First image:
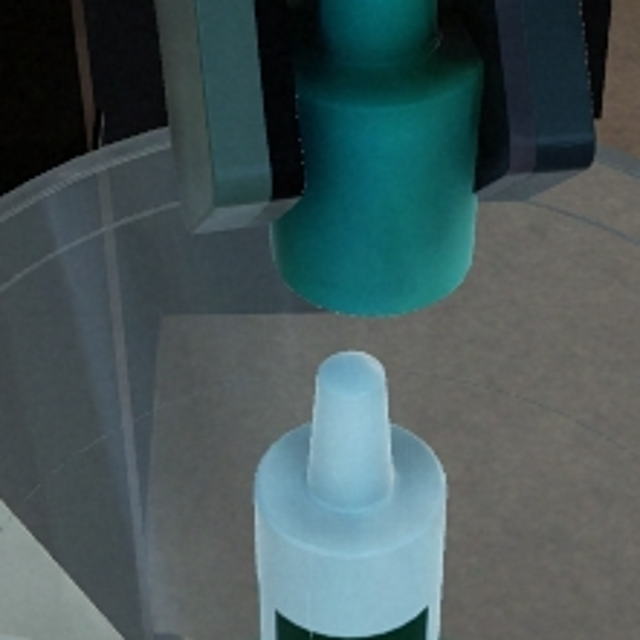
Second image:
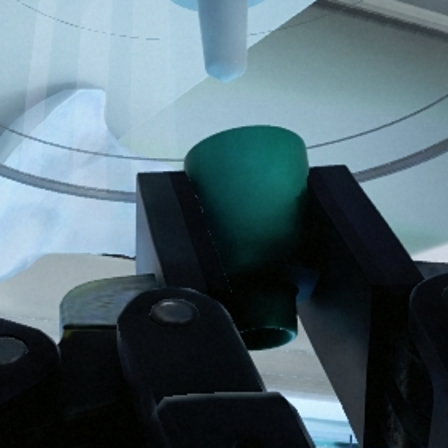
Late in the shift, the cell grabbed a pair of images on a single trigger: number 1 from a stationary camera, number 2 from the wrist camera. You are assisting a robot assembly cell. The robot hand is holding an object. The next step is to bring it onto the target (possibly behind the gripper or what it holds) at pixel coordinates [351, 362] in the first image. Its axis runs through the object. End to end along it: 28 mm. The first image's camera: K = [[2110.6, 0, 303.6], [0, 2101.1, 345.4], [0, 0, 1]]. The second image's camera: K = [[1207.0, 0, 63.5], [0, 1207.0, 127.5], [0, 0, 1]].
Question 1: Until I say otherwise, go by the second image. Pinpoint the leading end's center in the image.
(243,152)
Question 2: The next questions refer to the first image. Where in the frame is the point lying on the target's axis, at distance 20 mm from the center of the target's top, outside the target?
(354,184)
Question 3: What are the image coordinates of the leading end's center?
(371,256)
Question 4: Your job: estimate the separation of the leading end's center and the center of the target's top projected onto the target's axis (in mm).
12 mm
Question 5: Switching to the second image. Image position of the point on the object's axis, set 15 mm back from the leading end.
(251,250)
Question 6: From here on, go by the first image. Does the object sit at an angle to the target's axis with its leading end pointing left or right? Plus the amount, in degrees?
right, 1°
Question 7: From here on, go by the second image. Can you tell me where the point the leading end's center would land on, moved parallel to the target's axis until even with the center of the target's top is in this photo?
(238,77)
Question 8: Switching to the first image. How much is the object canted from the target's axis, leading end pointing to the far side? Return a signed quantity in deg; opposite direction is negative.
-5
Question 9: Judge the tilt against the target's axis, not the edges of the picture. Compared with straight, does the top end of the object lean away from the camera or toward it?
away
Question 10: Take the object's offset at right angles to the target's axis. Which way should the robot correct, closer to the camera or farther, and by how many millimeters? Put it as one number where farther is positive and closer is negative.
-1 mm
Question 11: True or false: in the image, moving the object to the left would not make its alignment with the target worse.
True
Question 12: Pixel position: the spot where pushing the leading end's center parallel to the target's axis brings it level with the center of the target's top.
(368,357)
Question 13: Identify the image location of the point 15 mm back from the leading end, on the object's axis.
(370,104)
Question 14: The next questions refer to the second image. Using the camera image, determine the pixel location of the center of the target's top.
(226,78)
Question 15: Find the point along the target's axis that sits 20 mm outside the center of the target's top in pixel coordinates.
(235,208)
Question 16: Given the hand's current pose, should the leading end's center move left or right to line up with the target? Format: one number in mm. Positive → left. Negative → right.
2
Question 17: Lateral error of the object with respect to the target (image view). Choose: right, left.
Right
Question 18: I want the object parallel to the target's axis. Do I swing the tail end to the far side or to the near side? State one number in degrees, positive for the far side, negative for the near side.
5
